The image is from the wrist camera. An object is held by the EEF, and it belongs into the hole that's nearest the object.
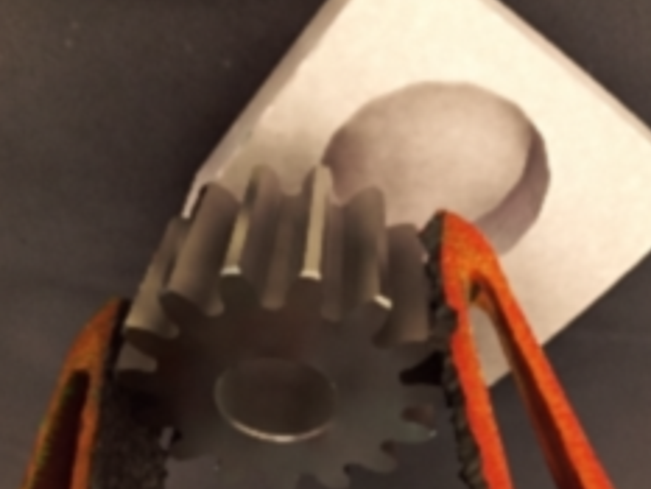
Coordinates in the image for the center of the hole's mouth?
(434, 189)

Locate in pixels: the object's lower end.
(294, 281)

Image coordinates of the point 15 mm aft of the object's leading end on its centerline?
(284, 346)

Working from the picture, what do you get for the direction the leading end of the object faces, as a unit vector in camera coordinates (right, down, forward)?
[0.06, -0.37, 0.93]

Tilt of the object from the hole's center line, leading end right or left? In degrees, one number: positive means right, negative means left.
+1

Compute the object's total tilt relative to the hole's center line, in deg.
4
